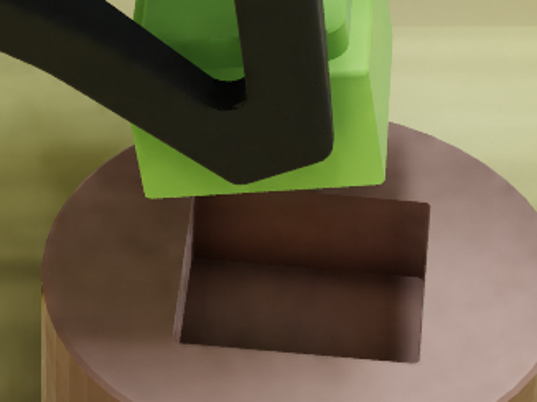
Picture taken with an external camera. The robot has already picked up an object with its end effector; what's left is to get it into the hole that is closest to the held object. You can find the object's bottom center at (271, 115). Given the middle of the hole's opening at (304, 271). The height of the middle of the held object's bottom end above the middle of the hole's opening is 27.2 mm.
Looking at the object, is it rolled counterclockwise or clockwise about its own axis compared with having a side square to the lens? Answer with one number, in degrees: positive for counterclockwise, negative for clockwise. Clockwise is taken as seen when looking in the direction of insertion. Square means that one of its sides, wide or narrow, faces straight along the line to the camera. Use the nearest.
-10
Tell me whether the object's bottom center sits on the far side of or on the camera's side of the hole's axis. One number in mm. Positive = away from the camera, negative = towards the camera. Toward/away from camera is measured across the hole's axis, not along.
+0.3
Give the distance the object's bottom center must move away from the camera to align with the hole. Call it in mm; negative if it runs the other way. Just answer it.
-0.3
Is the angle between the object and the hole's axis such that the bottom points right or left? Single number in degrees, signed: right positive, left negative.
+10
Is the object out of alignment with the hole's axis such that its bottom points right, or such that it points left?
right
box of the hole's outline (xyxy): [171, 182, 430, 364]
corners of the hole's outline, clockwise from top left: (194, 182), (430, 202), (419, 364), (171, 342)
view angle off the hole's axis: 48 degrees
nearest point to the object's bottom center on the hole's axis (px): (314, 119)
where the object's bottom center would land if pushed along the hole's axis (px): (262, 266)
